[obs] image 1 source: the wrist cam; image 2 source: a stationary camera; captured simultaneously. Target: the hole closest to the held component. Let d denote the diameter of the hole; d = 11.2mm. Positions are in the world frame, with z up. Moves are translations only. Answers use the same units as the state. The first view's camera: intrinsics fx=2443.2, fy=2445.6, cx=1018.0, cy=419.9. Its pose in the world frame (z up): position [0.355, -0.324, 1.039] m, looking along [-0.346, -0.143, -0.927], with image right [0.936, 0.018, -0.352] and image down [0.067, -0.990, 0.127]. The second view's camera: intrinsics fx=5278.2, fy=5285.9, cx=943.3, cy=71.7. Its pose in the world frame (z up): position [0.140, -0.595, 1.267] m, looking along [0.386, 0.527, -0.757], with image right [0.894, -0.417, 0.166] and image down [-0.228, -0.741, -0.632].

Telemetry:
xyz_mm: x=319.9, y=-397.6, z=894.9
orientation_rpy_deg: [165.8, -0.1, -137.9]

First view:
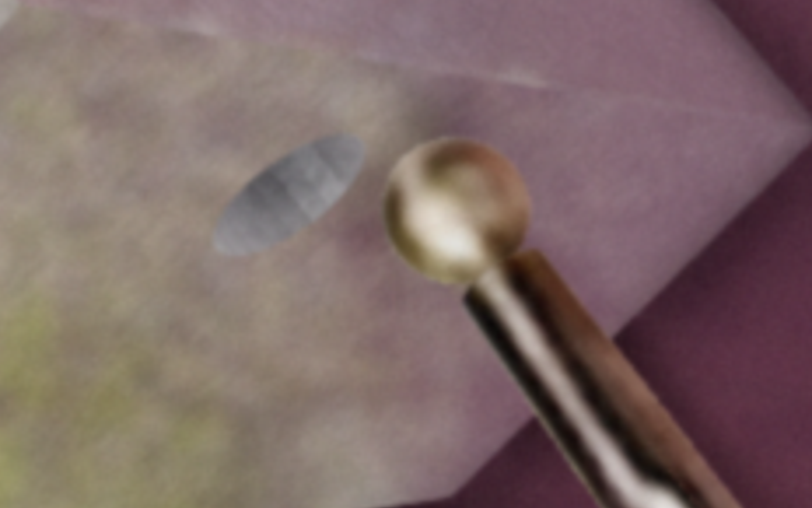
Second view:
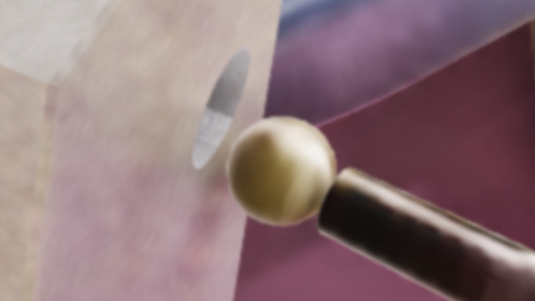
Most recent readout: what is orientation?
[165.8, -0.1, -137.9]
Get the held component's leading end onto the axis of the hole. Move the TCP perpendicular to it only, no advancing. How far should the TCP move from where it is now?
x=-2.6, y=-2.5, z=9.5
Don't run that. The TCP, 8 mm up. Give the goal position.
x=319.9, y=-397.6, z=902.9
